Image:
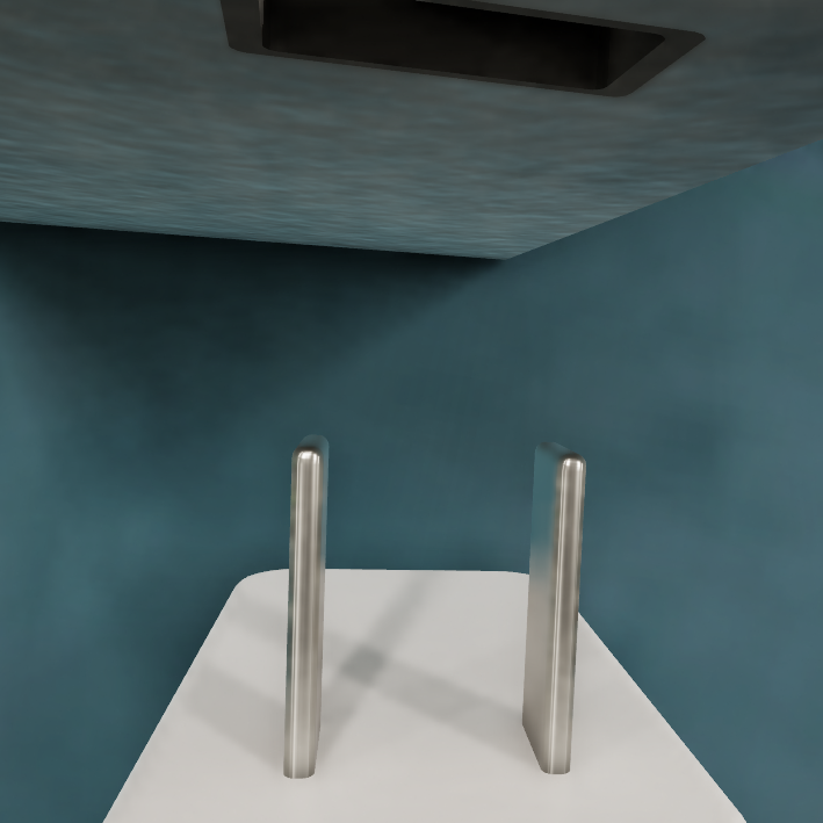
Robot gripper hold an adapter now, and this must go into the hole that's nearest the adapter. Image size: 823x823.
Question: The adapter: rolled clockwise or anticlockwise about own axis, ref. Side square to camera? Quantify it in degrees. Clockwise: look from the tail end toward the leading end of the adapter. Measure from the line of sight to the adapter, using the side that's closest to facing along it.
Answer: 5 degrees clockwise

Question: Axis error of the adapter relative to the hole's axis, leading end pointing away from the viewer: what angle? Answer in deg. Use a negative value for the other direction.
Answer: 0

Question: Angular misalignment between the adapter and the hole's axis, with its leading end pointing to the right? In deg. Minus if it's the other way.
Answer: -1

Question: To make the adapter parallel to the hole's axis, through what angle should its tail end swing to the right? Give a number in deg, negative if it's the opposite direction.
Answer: -1

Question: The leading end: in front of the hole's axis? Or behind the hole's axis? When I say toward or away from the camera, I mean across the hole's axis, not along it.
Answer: behind

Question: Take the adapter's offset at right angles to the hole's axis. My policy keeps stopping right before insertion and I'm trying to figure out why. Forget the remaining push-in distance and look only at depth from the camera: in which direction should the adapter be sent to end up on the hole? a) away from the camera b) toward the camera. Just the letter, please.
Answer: b

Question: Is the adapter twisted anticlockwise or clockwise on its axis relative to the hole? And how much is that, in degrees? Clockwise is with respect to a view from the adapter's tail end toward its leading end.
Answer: 6 degrees anticlockwise
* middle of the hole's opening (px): (455, 43)
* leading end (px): (437, 443)
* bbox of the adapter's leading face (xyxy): [291, 433, 589, 454]
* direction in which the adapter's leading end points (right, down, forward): [0.04, -1.00, -0.07]
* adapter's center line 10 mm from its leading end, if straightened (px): (428, 634)
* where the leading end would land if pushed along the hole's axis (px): (454, 108)
